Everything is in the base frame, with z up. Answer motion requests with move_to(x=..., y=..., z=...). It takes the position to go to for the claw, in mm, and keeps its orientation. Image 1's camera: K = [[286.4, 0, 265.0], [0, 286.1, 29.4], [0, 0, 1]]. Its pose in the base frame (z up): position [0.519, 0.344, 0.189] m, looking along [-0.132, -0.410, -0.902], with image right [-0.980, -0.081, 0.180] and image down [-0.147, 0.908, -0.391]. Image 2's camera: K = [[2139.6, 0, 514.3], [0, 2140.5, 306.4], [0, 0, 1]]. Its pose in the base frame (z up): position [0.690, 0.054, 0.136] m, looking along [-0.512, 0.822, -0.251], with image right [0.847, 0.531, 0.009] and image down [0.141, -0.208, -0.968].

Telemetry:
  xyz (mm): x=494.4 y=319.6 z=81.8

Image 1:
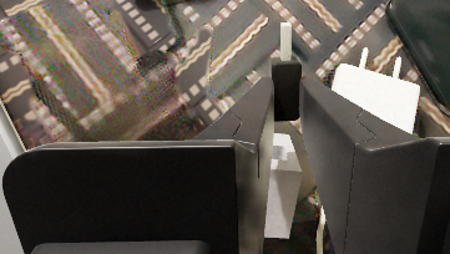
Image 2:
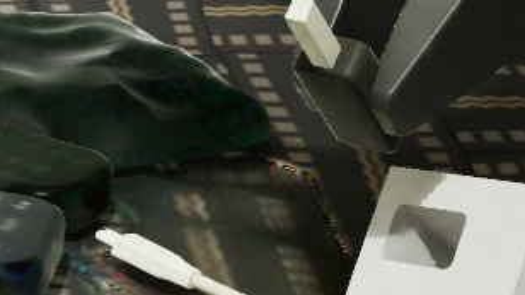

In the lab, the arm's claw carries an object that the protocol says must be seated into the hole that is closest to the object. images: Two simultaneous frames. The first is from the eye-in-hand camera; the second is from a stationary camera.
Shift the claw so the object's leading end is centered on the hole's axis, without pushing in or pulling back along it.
move_to(x=495.3, y=314.5, z=74.1)
